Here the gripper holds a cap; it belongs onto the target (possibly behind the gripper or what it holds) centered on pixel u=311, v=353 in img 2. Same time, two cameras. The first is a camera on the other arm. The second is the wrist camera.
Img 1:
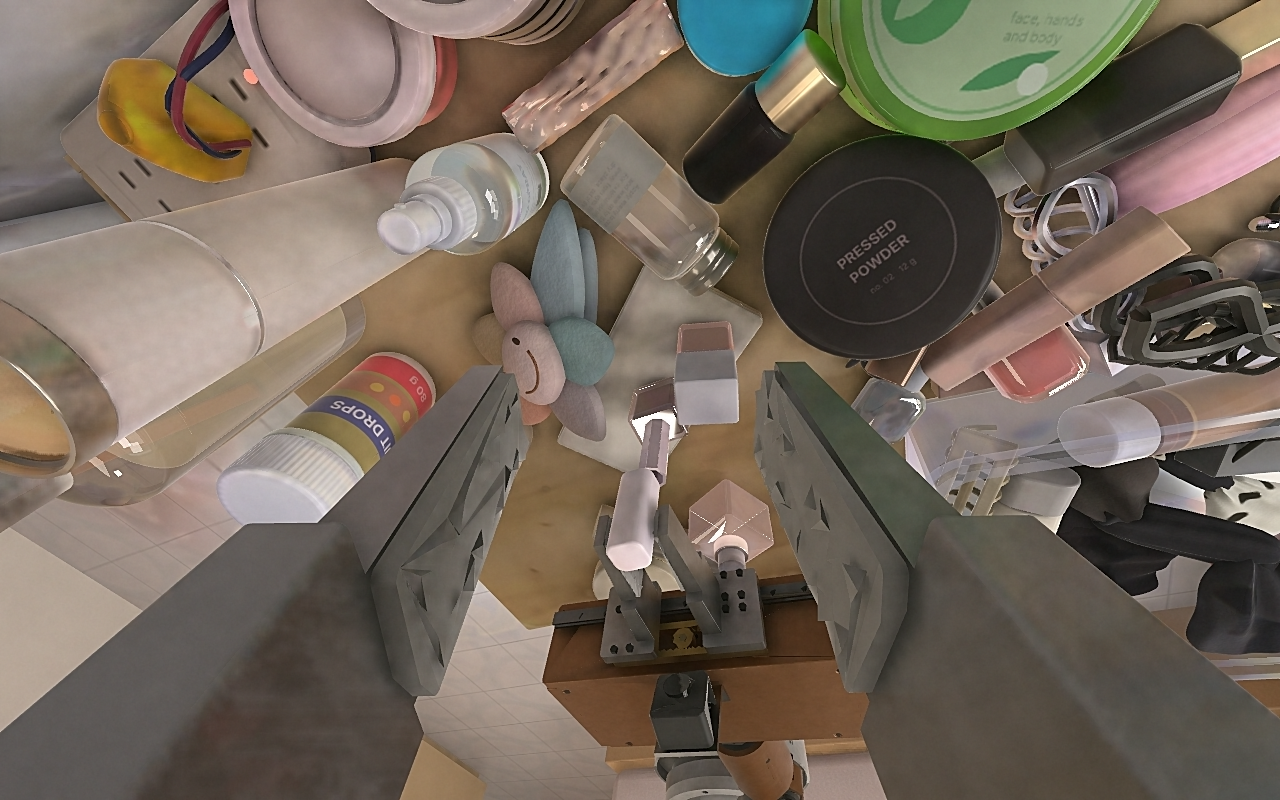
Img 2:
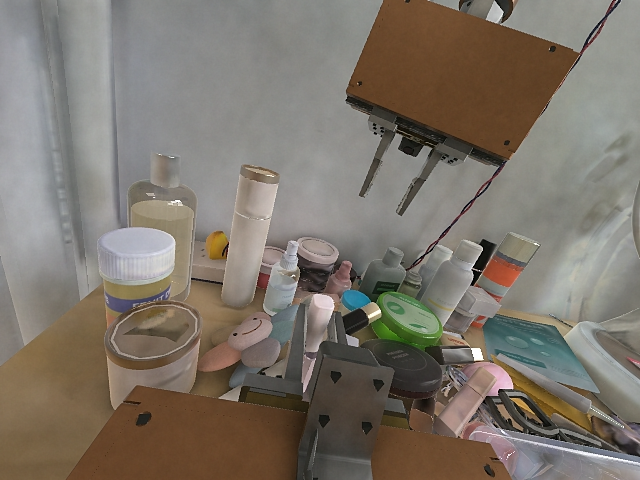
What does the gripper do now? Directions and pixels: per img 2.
Shift the cap 4.7 mm right and 2.5 mm towards the camera. Then push it straight on.
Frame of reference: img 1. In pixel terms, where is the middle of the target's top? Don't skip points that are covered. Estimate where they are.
(651, 478)
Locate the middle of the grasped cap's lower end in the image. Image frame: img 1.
(640, 482)
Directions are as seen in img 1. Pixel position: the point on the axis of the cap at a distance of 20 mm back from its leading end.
(635, 513)
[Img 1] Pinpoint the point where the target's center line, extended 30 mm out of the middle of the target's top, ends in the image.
(645, 526)
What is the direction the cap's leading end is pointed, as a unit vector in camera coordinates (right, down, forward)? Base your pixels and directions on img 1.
[0.11, -0.54, 0.84]
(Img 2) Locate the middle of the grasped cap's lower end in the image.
(308, 343)
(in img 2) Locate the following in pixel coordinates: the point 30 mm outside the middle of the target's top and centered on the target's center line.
(321, 324)
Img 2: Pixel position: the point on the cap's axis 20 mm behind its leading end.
(315, 324)
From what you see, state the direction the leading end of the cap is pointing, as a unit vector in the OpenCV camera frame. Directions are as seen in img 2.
[-0.28, 0.89, 0.36]
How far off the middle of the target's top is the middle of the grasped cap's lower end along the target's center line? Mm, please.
5.2 mm
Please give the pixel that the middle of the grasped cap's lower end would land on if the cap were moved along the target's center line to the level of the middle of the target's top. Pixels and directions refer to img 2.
(306, 348)
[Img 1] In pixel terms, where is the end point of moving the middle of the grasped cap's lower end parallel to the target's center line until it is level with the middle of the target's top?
(641, 474)
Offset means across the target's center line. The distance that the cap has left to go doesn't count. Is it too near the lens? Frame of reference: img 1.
Yes
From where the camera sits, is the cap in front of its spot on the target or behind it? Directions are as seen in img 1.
in front
